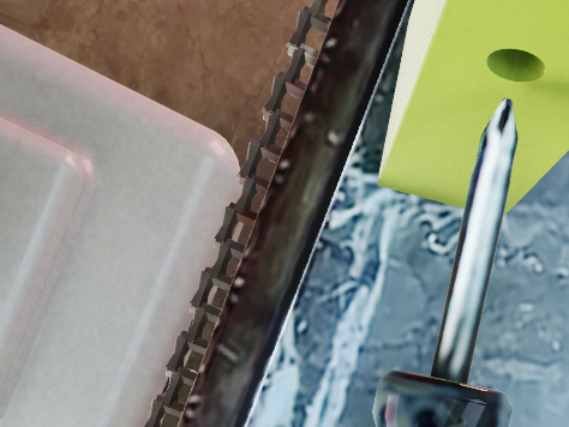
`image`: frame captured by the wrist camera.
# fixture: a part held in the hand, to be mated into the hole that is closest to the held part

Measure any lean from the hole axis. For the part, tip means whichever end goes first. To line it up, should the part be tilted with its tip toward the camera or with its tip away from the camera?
Tilt it 7° with its tip away from the camera.

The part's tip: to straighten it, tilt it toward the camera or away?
Away, by 7°.

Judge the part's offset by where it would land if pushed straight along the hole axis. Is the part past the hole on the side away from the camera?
Yes
